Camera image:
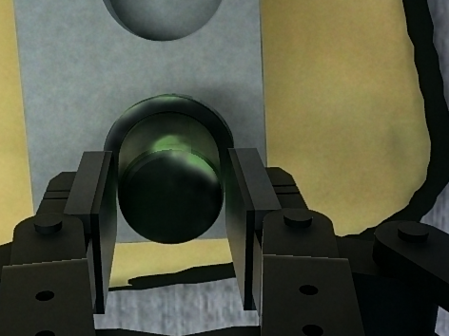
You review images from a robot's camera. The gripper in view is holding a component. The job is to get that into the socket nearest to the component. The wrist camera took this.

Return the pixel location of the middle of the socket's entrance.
(173, 155)
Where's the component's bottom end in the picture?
(168, 158)
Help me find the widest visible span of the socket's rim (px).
124 px
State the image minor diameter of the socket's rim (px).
122 px
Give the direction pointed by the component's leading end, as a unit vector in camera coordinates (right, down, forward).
[-0.01, -0.32, 0.95]
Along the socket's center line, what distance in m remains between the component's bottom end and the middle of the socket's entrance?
Hard to tell from nearly end-on: roughly 0.0060 to 0.0260 m. A look from the side would help.
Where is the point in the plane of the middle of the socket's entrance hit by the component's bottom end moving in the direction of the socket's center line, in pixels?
(173, 147)
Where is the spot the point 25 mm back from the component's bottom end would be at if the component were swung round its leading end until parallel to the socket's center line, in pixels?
(161, 175)
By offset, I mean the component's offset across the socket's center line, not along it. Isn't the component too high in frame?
Yes
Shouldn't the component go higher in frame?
No
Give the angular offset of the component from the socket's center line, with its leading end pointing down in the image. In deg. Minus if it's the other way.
-10
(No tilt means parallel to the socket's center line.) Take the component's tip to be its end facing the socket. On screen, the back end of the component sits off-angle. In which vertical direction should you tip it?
Up
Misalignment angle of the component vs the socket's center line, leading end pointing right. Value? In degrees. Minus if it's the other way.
-5
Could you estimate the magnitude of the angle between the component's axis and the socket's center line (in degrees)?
11°
